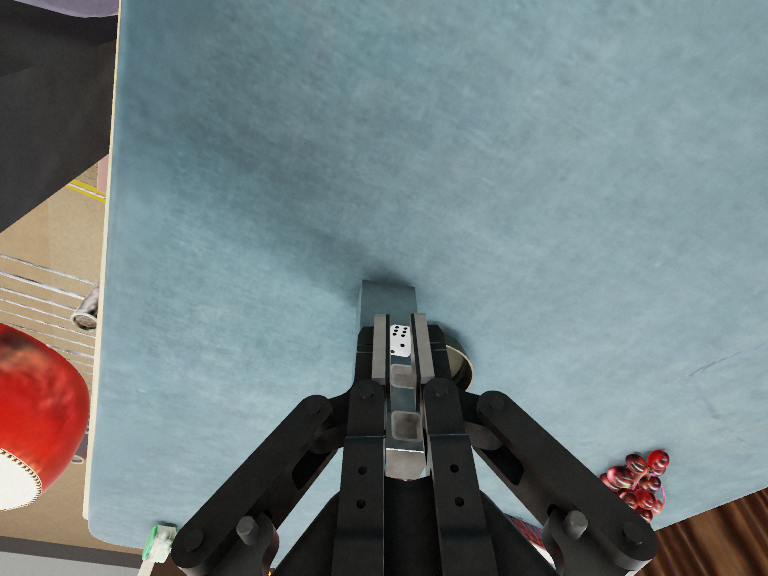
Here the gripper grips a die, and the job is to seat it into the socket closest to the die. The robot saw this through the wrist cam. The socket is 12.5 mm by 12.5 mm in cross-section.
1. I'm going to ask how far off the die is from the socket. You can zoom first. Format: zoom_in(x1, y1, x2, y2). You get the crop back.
zoom_in(320, 310, 430, 420)
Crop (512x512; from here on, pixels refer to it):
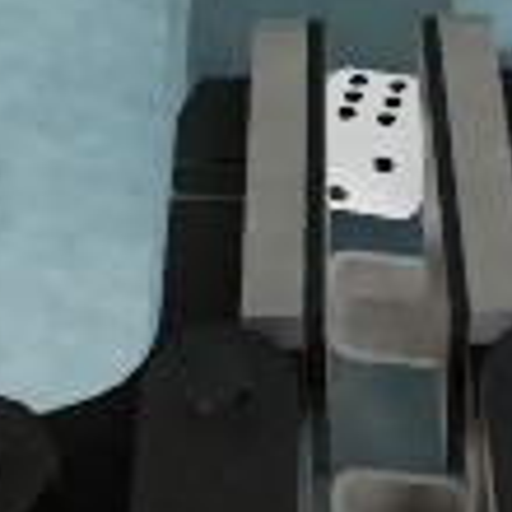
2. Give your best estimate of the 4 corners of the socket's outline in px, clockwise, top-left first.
[335, 256], [444, 268], [452, 361], [338, 349]
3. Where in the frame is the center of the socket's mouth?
[392, 307]
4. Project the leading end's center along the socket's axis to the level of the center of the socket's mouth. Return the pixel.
[330, 318]
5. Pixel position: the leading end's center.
[374, 184]
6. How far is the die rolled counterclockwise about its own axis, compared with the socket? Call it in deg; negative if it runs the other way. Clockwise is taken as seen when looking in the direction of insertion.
-16
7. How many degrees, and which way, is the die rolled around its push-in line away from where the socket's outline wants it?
16° clockwise.
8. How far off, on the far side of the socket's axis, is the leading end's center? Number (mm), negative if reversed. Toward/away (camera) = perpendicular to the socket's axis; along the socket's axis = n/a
-4
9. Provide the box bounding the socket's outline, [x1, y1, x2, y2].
[335, 256, 452, 361]
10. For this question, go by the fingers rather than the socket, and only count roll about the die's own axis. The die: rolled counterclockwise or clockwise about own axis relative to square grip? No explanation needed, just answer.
Clockwise
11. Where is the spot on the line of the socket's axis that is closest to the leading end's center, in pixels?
[440, 175]
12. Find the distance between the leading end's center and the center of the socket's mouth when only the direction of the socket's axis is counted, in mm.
22 mm
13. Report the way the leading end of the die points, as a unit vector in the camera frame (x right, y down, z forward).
[0.03, 0.83, 0.55]
